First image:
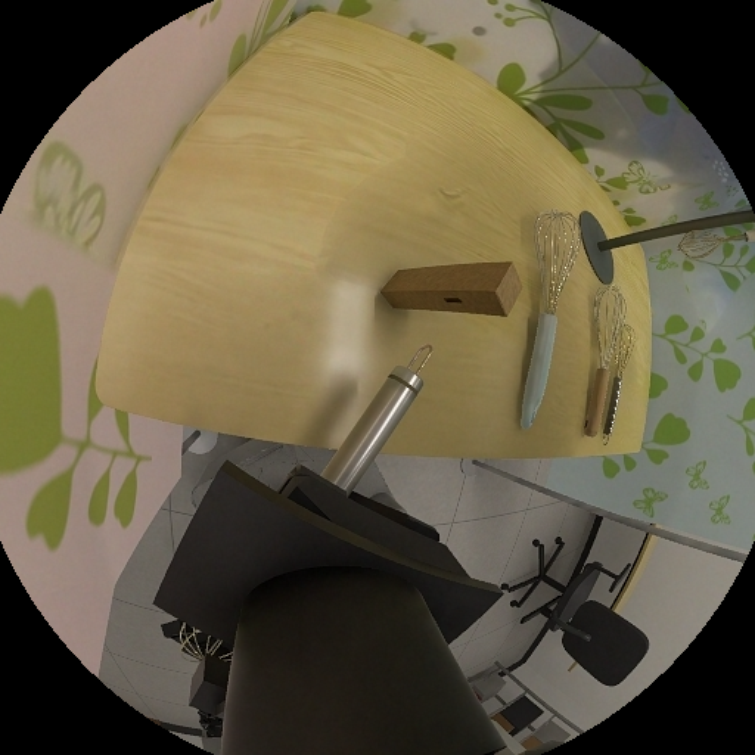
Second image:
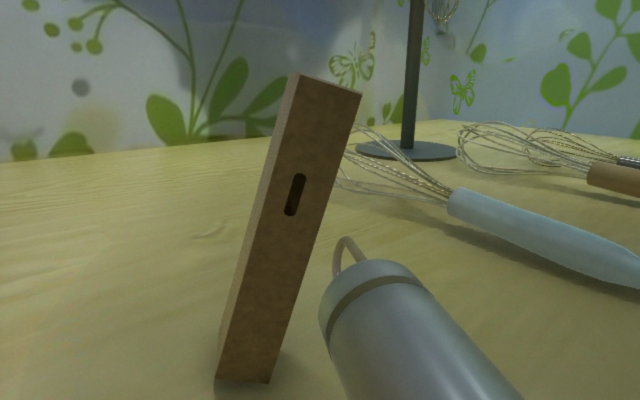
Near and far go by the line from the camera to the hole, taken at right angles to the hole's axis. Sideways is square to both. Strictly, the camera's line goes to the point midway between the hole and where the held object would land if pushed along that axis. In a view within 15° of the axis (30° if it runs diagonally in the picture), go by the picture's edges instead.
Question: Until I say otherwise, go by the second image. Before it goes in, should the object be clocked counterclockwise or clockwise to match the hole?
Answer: clockwise

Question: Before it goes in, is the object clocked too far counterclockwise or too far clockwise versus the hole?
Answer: counterclockwise

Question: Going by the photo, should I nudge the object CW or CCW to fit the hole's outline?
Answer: Nudge it 5.9° CW.

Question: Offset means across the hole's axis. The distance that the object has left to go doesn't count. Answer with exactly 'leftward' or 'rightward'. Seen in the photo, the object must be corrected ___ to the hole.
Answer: leftward

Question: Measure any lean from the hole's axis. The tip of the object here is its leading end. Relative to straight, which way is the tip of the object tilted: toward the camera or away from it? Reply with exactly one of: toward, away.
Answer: toward

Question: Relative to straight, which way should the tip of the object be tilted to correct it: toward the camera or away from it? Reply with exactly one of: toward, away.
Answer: away

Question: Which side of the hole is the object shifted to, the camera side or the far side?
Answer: The far side, 7 mm.
